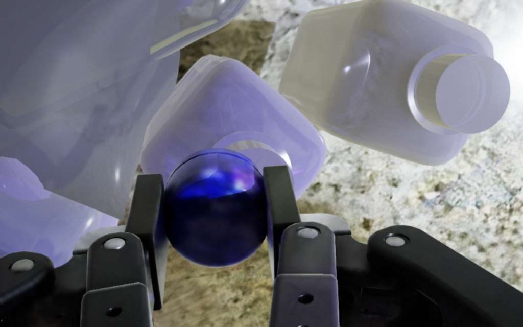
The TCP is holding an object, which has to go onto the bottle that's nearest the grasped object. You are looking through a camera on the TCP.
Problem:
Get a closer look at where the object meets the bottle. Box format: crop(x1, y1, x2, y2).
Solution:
crop(60, 7, 380, 327)
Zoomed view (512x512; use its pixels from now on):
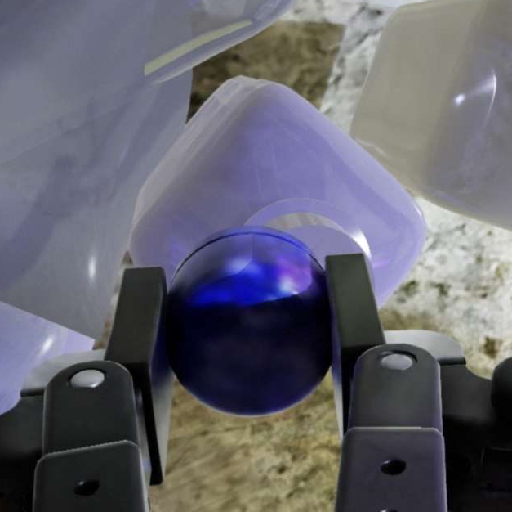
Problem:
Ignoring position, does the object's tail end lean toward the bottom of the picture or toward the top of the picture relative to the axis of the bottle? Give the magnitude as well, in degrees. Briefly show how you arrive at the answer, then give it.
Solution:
Leading end at (250, 300)
10 mm back along its center line: (251, 325)
If it were straight, that would be at (254, 313)
The difference has a component of 12.0 px toward the bottom of the picture
At about 5.41 px/mm, that's 12.0 / 5.41 = 2.2 mm
Its tail end leans asin(2.2 / 10) = 13° that way, so its leading end points toward the top of the picture
Final answer: Down, 13°
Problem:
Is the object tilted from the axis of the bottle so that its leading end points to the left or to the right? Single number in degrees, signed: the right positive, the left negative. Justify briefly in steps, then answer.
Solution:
Leading end at (250, 300)
10 mm back along its center line: (251, 325)
If it were straight, that would be at (254, 313)
The difference has a component of 3.7 px to the left
At about 5.58 px/mm, that's 3.7 / 5.58 = 0.7 mm
Its tail end leans asin(0.7 / 10) = 4° that way, so its leading end points to the right
Final answer: 4
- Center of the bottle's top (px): (311, 289)
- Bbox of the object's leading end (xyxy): [168, 225, 331, 370]
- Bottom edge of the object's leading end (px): (251, 371)
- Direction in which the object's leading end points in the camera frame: [-0.07, -0.40, 0.91]
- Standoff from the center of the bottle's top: 9.0 mm
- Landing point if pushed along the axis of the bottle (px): (247, 289)
